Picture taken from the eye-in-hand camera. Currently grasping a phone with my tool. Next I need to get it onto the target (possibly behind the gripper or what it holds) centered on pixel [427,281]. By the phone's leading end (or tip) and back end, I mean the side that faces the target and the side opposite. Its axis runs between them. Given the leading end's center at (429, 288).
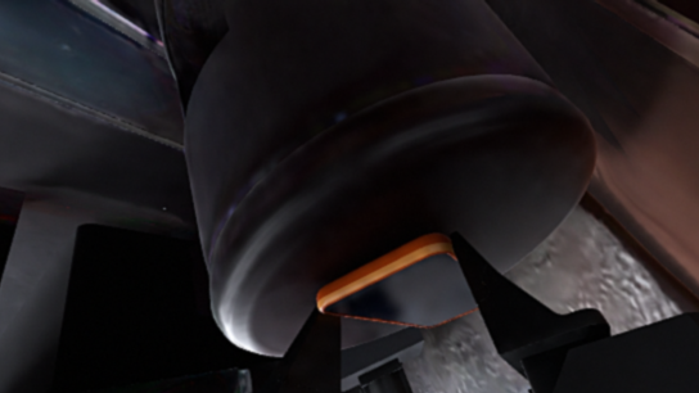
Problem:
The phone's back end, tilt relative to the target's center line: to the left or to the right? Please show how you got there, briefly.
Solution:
Leading end at (429, 288)
10 mm back along its center line: (434, 301)
If it were straight, that would be at (436, 300)
The difference has a component of 1.8 px to the left
At about 1.4 px/mm, that's 1.8 / 1.4 = 1.3 mm
Its back end leans asin(1.3 / 10) = 7° that way, so its leading end points to the right
Answer: left

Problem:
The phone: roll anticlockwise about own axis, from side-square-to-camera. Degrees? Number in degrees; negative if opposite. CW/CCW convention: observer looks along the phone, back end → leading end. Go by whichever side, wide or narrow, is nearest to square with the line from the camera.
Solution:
+17

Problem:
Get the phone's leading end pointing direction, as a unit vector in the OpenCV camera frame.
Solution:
[-0.28, -0.83, 0.48]

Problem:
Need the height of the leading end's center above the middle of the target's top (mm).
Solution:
11.3 mm

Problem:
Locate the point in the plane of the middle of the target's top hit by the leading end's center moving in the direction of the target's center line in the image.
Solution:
(423, 274)
